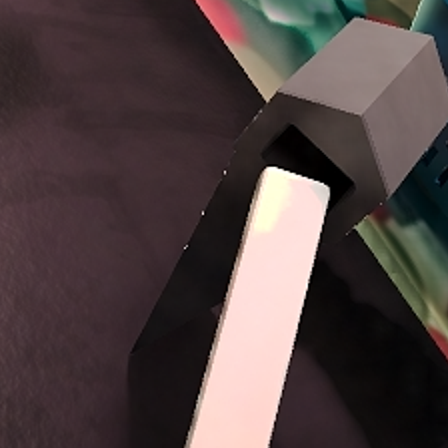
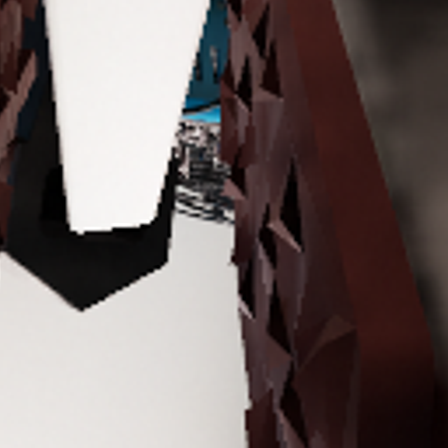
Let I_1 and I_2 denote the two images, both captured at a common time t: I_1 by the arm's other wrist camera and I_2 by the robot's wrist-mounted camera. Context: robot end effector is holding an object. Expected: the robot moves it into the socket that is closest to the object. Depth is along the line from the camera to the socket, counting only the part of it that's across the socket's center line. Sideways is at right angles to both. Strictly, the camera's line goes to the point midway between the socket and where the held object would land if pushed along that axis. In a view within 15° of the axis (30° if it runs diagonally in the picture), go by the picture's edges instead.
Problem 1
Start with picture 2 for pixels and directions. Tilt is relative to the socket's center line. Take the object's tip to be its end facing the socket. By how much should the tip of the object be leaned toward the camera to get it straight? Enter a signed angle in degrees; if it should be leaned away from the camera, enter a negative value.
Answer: 28°
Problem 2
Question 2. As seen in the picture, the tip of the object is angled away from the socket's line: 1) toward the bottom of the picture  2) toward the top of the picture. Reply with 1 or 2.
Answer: 1
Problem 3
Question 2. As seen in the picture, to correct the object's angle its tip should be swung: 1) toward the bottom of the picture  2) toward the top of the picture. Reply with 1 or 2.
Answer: 2
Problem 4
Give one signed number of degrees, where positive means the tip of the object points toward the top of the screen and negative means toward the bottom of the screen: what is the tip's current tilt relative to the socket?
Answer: -9
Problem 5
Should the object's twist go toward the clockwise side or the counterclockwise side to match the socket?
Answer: clockwise
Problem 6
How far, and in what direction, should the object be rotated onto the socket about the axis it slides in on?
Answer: 11 degrees clockwise
